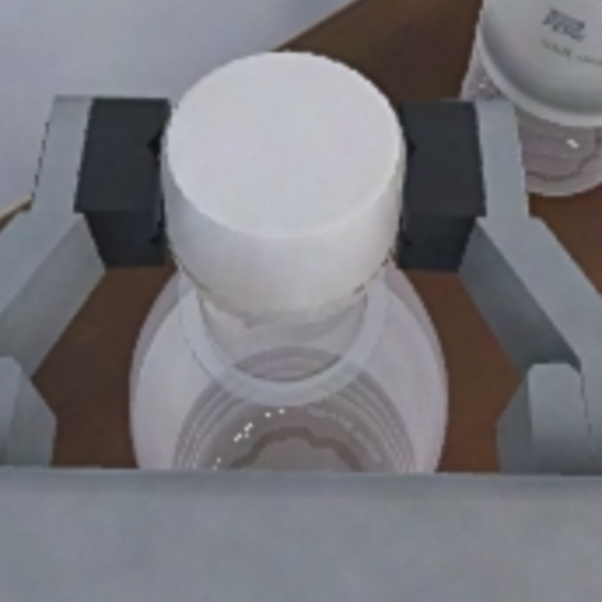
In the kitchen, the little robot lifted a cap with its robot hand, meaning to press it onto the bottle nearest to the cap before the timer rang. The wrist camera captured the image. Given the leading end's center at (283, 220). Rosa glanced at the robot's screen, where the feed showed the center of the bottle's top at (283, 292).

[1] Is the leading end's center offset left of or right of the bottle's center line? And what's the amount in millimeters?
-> 0.5 mm right
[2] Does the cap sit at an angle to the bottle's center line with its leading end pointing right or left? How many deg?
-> 2 degrees left
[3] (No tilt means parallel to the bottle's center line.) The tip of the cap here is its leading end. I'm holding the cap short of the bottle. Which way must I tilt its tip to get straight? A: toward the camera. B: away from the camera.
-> B
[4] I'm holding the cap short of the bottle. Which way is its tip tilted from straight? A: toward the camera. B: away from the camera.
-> A
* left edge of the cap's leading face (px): (167, 226)
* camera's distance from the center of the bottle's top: 16.7 cm
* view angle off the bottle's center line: 20 degrees
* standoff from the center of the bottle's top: 26.8 mm
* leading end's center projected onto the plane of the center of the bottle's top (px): (286, 290)
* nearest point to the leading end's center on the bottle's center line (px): (279, 221)
